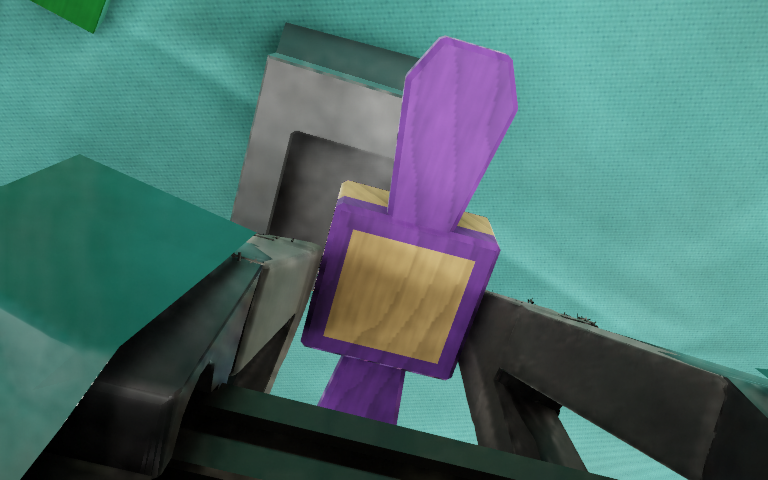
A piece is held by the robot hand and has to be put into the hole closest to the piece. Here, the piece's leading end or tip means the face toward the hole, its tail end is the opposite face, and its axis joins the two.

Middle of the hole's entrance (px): (339, 210)
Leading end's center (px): (396, 264)
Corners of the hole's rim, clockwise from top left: (291, 129), (422, 167), (383, 285), (260, 252)
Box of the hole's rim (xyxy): [260, 129, 422, 285]
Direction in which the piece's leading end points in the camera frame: [0.01, -0.39, 0.92]
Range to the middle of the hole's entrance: 17.0 cm
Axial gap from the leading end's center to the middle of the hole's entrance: 37.0 mm
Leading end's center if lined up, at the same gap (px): (330, 259)
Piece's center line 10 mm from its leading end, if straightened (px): (398, 282)
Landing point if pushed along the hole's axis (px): (392, 214)

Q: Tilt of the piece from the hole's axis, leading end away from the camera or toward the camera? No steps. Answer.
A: Toward

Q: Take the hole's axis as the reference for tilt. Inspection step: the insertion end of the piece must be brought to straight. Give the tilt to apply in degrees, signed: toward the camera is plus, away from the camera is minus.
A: -4°

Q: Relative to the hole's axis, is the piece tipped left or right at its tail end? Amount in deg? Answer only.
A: Left, 1°
